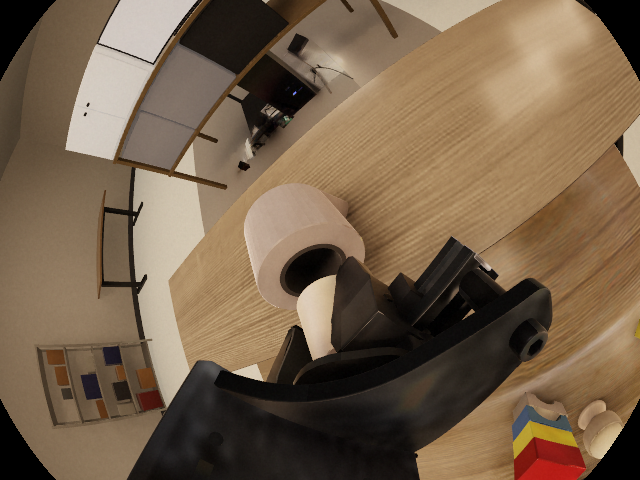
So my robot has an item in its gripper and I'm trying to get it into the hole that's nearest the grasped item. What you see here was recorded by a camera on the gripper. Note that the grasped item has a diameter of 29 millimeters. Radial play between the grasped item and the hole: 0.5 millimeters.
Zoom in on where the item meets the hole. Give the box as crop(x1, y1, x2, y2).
crop(220, 170, 380, 330)
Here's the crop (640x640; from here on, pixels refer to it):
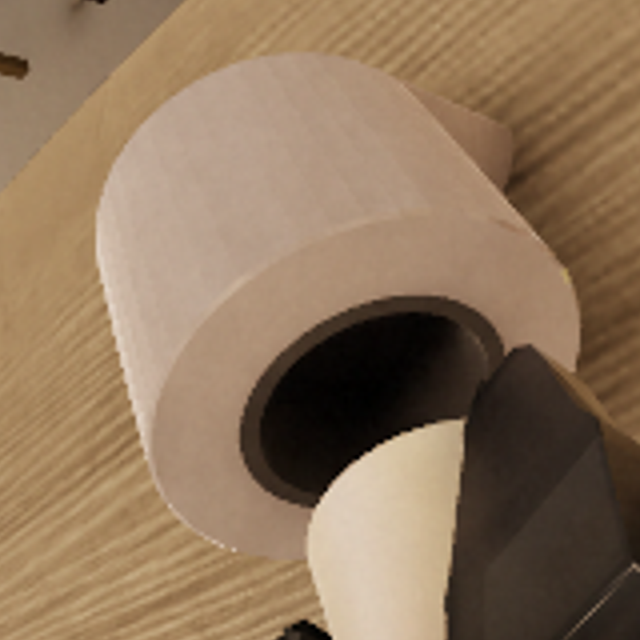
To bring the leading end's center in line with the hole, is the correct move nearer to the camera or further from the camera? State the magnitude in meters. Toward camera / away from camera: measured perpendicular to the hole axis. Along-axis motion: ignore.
0.002 m further
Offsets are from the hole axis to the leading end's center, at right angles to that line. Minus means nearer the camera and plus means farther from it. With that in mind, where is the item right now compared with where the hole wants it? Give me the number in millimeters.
-2 mm
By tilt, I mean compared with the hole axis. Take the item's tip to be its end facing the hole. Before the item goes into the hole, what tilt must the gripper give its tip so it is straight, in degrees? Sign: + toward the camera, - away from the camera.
+6°
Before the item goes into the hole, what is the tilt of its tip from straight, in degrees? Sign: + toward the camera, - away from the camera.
-6°
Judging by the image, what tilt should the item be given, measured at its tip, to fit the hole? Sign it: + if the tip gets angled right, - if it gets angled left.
-3°
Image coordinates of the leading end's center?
[437, 520]
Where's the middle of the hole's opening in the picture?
[378, 411]
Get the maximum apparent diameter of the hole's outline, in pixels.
245
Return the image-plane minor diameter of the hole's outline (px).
162
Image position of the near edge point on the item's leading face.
[392, 435]
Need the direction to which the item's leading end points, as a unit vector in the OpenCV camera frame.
[-0.28, -0.52, 0.81]
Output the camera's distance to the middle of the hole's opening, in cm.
12.1 cm
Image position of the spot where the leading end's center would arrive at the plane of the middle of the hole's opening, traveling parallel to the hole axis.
[372, 399]
